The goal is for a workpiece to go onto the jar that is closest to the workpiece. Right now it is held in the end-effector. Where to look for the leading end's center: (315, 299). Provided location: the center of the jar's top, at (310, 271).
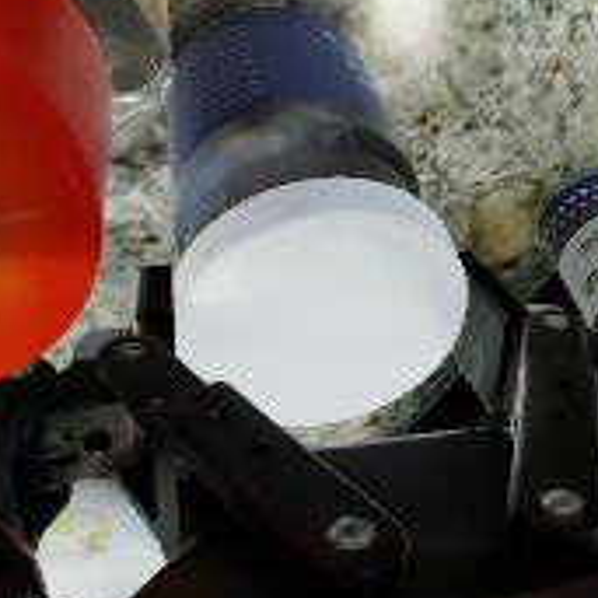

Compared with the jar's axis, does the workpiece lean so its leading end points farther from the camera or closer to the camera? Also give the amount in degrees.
7° farther

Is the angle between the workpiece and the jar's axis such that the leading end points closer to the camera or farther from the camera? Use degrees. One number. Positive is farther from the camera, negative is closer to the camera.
7

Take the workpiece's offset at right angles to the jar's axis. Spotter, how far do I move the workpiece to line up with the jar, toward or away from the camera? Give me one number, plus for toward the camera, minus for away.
-4 mm
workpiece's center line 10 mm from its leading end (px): (322, 331)
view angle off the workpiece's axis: 44°
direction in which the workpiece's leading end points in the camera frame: [-0.03, -0.57, 0.82]
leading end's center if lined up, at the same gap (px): (319, 308)
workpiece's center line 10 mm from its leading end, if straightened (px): (323, 334)
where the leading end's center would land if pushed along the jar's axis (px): (306, 261)
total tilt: 7°
